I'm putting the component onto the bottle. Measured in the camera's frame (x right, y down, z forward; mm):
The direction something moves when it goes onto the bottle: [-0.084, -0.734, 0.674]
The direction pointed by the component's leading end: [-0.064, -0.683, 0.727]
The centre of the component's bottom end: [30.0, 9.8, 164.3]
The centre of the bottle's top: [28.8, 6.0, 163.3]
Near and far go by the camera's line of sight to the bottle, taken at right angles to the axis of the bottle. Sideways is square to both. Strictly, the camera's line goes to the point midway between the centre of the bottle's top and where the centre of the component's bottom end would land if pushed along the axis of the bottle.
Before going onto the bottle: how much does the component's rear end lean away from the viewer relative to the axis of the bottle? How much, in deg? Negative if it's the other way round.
-4

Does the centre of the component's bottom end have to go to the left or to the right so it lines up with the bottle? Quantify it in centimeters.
0.00 cm

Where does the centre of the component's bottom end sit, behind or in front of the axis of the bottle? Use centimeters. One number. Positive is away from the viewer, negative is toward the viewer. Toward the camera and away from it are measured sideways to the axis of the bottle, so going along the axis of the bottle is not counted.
0.35
